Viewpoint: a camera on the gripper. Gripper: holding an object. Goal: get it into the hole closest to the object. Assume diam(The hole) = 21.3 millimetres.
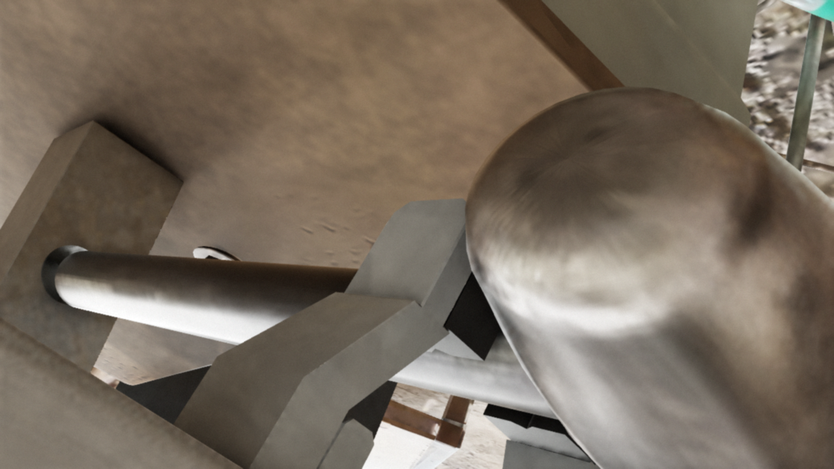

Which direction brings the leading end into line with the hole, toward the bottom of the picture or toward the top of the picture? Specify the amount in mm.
2.4 mm up

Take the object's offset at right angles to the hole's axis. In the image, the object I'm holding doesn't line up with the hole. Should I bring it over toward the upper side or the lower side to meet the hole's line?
upper

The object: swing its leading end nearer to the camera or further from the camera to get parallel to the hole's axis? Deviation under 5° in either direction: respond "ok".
Nearer

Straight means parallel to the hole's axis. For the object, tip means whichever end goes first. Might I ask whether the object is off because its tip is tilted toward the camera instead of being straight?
No

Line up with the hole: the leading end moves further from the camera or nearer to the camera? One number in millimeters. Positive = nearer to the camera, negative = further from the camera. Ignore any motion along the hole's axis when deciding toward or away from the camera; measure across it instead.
+1.1

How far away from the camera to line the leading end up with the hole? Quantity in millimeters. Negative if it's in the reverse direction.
-1.1

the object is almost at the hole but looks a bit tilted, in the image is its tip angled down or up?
its tip is angled up.

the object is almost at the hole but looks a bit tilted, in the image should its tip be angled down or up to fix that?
its tip should be angled down.

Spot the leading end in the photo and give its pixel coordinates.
(84, 279)

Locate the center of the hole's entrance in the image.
(72, 275)

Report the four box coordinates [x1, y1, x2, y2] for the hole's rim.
[41, 245, 101, 305]

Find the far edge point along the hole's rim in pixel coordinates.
(101, 269)

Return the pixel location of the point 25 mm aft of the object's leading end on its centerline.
(111, 283)

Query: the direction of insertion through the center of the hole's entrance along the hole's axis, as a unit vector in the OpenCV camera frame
[-0.72, 0.12, 0.68]

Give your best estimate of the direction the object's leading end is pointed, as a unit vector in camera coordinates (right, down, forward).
[-0.65, -0.01, 0.76]

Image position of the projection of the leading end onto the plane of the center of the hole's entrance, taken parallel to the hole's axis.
(76, 281)

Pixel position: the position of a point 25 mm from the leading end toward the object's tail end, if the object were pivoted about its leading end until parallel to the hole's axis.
(119, 273)
